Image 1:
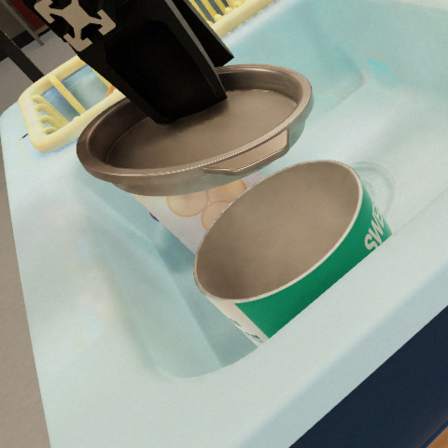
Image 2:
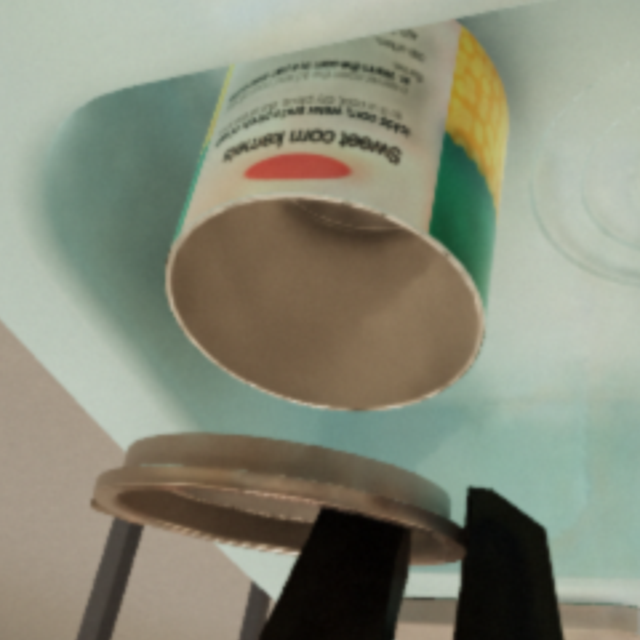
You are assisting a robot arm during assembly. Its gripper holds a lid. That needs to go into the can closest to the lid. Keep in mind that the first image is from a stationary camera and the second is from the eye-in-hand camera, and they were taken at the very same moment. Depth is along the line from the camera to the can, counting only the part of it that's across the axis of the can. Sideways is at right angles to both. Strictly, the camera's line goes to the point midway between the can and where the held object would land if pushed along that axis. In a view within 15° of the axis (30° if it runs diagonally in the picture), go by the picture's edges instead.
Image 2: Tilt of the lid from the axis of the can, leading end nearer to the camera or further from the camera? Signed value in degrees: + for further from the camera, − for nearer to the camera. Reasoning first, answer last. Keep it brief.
If it were straight, the lid would be seen about 62° from end-on
It's seen about 78° from end-on
Its rear end leans 78 - 62 = 16° further from the camera, so its leading end points nearer to the camera
Answer: -16
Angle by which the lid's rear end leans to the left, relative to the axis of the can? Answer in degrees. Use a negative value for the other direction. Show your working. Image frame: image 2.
Leading end at [290, 481]
10 mm back along its center line: [281, 538]
If it were straight, that would be at [279, 533]
The difference has a component of 3.3 px to the right
At about 6.04 px/mm, that's 3.3 / 6.04 = 0.5 mm
Its rear end leans asin(0.5 / 10) = 3° that way, so its leading end points to the left
Answer: -3
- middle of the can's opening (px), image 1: [275, 223]
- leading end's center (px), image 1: [208, 139]
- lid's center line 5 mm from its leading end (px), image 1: [202, 123]
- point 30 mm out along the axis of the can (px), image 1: [219, 152]
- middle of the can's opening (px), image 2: [323, 320]
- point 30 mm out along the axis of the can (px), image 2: [293, 458]
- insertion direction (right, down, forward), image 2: [0.16, -0.89, 0.42]
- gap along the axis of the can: 34.6 mm
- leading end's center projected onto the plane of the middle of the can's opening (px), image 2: [325, 320]
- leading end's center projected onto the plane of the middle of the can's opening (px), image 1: [275, 223]
